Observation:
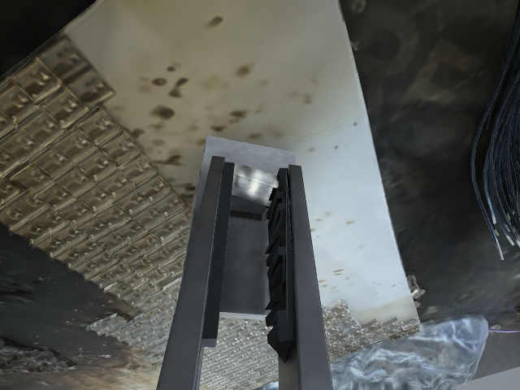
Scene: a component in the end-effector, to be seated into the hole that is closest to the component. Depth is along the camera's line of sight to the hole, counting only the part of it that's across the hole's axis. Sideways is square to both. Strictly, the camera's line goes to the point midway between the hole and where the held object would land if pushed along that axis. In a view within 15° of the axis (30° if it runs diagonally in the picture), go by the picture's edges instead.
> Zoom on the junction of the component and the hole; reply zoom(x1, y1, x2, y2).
zoom(190, 150, 290, 250)
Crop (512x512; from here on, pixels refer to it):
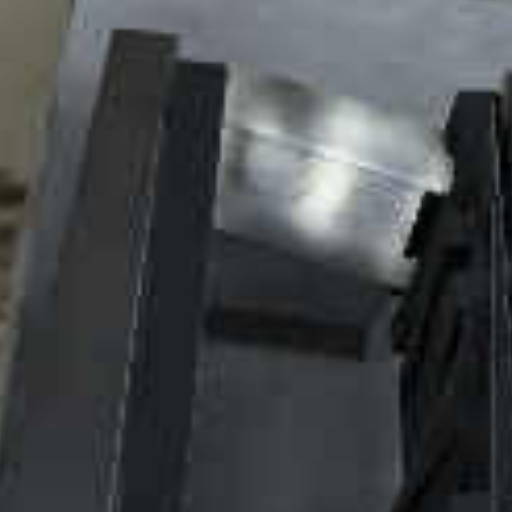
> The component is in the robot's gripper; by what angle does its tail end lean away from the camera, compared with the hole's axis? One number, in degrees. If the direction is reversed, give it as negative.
3
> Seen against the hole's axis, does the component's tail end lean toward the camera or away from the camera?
away
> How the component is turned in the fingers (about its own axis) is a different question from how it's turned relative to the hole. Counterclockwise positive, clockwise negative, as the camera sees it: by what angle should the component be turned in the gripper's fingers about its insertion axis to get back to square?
15°
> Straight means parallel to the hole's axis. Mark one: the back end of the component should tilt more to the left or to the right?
right
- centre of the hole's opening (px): (278,309)
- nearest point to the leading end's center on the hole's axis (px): (308,244)
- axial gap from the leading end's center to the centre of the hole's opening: 10.9 mm
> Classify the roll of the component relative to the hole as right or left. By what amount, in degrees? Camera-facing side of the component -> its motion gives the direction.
left, 15 degrees
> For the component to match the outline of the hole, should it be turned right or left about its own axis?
right
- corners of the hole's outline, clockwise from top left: (164,253), (394,287), (391,365), (154,332)
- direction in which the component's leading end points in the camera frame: [-0.14, 0.54, 0.83]
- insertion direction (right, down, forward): [-0.24, 0.45, 0.86]
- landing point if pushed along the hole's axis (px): (278,299)
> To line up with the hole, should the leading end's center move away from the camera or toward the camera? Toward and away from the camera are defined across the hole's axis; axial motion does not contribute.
toward
